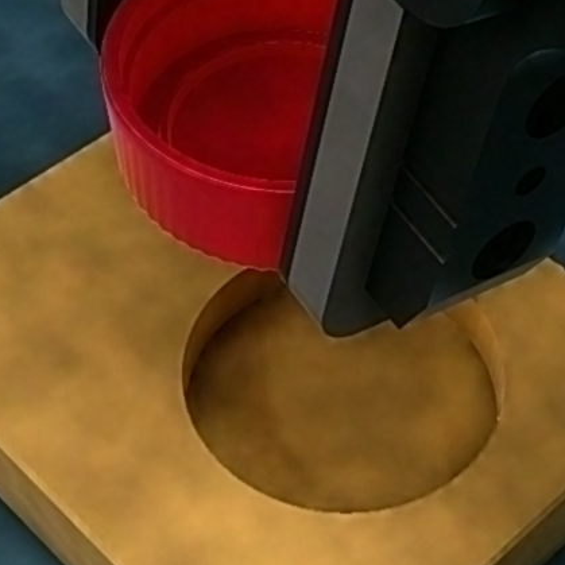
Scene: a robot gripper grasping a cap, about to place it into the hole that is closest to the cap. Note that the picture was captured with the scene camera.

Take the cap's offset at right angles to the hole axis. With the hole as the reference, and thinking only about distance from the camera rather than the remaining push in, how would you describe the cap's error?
Further from the camera than the target

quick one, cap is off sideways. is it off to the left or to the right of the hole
to the left

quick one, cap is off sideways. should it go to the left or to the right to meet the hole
to the right

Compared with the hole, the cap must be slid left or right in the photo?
Right
